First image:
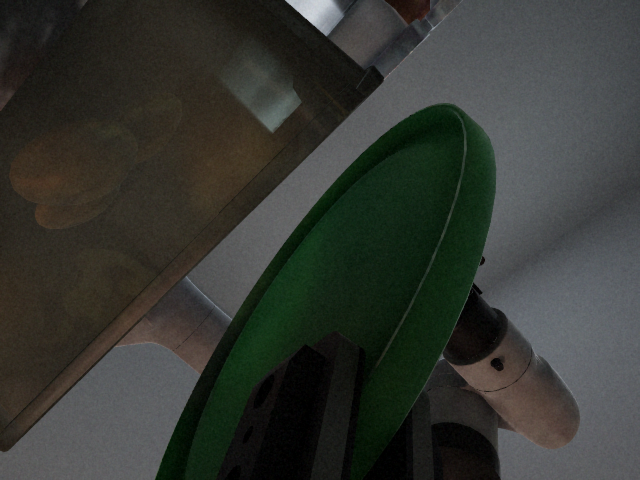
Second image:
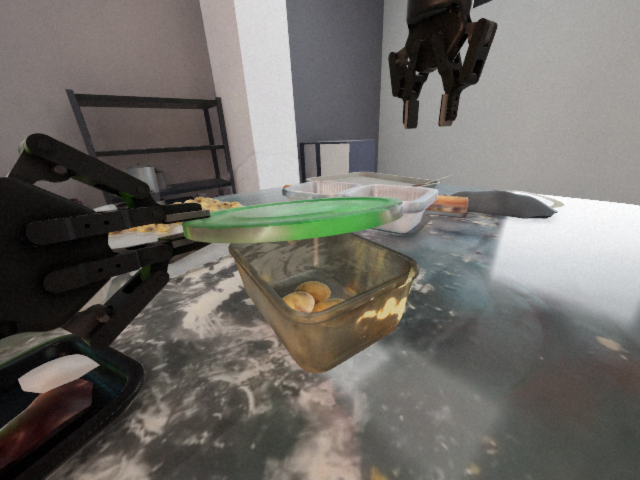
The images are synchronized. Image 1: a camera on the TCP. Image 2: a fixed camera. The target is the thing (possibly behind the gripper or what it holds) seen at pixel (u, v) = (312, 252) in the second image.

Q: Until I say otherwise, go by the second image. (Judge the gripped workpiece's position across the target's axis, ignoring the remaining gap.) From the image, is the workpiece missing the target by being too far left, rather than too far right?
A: Yes
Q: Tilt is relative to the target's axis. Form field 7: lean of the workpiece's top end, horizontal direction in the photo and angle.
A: Left, 2°
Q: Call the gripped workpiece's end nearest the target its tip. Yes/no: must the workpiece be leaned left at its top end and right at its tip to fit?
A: no
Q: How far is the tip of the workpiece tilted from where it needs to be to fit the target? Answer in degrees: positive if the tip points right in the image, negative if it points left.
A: +2°
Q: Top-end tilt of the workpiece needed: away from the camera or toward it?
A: The top end needs tilting 9° toward the camera.
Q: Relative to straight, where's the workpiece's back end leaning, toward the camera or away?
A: It's leaning away from the camera.
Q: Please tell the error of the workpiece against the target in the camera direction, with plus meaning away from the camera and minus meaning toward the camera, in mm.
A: +4 mm
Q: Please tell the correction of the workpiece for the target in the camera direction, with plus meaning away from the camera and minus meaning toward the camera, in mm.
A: -4 mm
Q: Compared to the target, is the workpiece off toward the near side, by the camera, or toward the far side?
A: Toward the far side, 4 mm.
